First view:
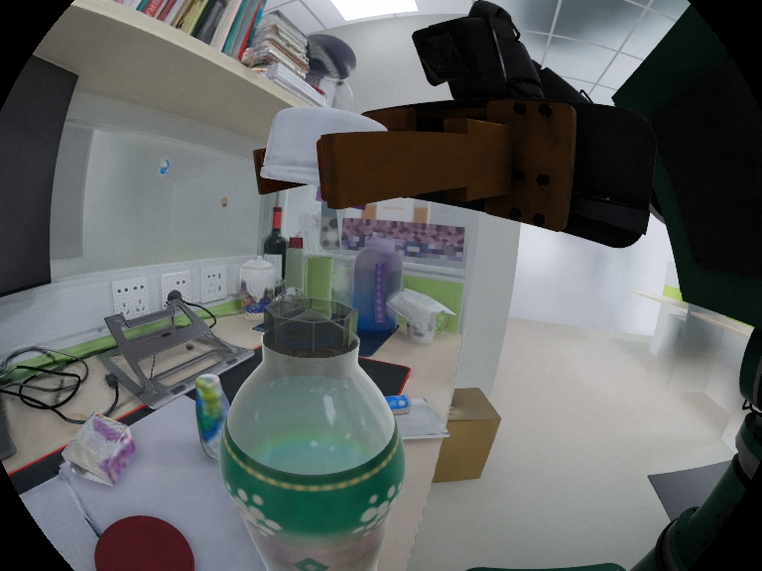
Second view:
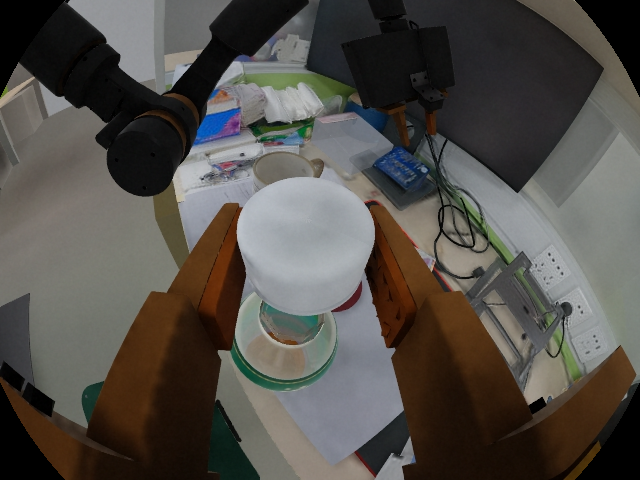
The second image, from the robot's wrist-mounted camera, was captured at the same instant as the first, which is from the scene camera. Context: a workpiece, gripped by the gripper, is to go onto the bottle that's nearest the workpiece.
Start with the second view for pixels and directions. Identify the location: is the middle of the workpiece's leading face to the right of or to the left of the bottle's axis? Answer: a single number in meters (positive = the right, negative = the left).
-0.002

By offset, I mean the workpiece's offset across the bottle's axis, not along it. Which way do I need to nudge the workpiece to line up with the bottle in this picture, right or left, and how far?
Right, 2 mm

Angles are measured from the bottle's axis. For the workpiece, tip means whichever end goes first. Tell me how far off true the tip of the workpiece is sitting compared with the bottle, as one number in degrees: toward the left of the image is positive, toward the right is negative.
-8°

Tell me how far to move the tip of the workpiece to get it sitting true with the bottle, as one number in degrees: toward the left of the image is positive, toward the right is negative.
8°

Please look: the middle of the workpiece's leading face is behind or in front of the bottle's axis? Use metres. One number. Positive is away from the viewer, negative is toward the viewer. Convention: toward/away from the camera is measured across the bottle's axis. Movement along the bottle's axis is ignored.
0.000

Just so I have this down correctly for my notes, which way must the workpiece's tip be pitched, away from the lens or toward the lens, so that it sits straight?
Toward

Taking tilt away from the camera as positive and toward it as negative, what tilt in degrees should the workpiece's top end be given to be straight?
+2°
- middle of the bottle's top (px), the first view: (311, 308)
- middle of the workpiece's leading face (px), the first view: (320, 184)
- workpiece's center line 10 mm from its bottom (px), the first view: (328, 145)
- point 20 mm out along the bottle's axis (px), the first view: (315, 231)
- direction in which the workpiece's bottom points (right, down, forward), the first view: [-0.19, 0.94, 0.28]
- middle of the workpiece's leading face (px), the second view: (304, 260)
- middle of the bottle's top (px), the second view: (294, 305)
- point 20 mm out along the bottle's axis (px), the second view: (303, 282)
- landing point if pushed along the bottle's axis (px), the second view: (290, 303)
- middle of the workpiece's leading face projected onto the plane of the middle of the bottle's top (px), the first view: (312, 309)

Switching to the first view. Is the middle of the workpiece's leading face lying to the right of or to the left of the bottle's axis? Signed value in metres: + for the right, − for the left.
0.000
